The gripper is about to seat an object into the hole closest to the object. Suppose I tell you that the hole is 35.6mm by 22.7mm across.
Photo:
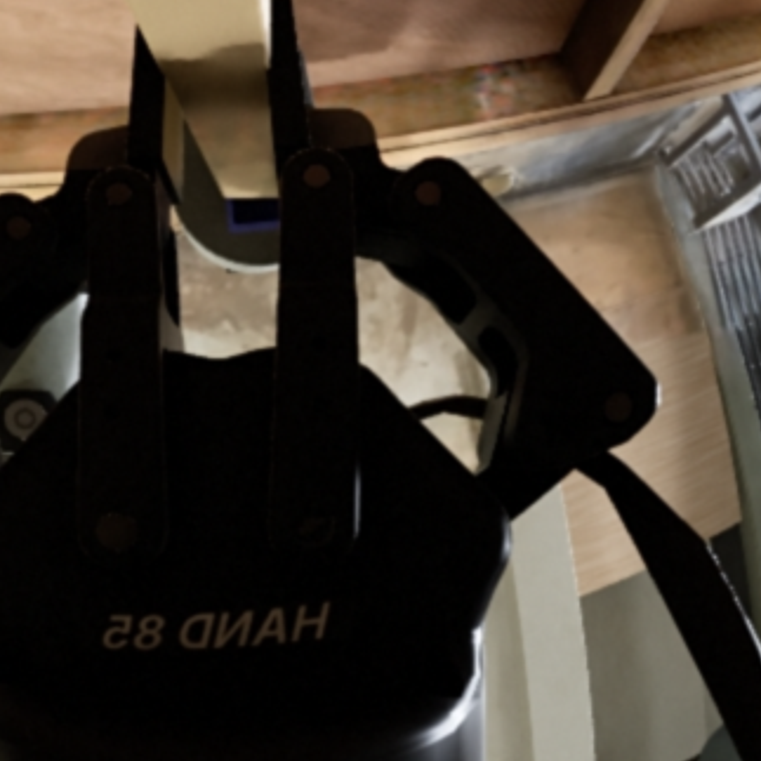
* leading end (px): (254, 151)
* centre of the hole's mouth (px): (260, 175)
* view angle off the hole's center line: 11°
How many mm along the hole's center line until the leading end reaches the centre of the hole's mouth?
Can't tell exactly when looking along the axis: about 0 to 20 mm. A look from the side would help.
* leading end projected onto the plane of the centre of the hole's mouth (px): (252, 160)
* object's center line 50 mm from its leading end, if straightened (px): (263, 113)
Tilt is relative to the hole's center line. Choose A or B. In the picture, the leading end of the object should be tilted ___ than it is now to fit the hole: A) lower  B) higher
B
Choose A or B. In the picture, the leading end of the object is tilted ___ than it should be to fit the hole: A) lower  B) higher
A
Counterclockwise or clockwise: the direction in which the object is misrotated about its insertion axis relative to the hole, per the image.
clockwise
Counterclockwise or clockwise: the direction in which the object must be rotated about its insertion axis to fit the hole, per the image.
counterclockwise
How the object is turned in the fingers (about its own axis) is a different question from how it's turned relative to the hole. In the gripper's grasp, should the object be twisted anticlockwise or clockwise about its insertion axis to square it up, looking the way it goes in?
Anticlockwise
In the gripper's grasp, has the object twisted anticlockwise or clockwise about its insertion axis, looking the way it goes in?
Clockwise
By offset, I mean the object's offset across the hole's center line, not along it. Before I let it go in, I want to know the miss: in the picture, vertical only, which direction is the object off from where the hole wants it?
Up
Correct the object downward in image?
Yes
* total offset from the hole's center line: 6.4 mm
